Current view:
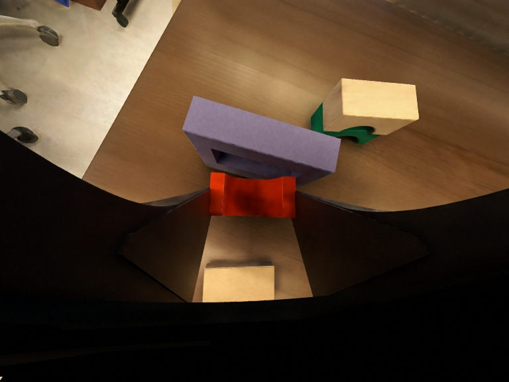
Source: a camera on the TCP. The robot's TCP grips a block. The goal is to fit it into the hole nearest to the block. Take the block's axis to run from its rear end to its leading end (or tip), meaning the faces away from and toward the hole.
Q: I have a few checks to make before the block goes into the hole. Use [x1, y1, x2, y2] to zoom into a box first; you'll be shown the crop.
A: [190, 130, 370, 310]
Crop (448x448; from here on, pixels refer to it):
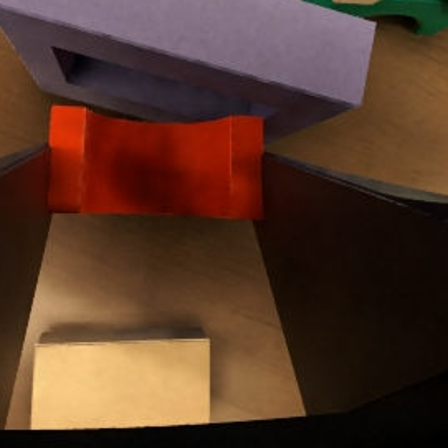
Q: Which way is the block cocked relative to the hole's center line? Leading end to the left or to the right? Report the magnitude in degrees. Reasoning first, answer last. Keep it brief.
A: Leading end at (155, 119)
20 mm back along its center line: (153, 183)
If it were straight, that would be at (139, 181)
The difference has a component of 13.8 px to the right
At about 3.26 px/mm, that's 13.8 / 3.26 = 4.2 mm
Its rear end leans asin(4.2 / 20) = 12° that way, so its leading end points to the left
So: 12° left
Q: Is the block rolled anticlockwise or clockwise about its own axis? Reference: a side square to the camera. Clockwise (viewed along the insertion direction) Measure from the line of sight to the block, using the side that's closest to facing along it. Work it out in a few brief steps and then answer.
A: Across its leading end, its midline runs from (58, 114) to (248, 125)
Square to the camera, that would run from (60, 115) to (250, 123)
So it's rolled about 5° clockwise
So: clockwise
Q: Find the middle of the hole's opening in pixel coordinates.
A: (161, 94)
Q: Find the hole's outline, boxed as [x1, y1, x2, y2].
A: [50, 45, 280, 131]
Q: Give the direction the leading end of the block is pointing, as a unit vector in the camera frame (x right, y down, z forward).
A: [0.04, -0.99, 0.12]
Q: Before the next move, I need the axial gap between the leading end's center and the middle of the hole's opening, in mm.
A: 7.6
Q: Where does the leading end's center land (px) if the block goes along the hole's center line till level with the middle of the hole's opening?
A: (161, 96)
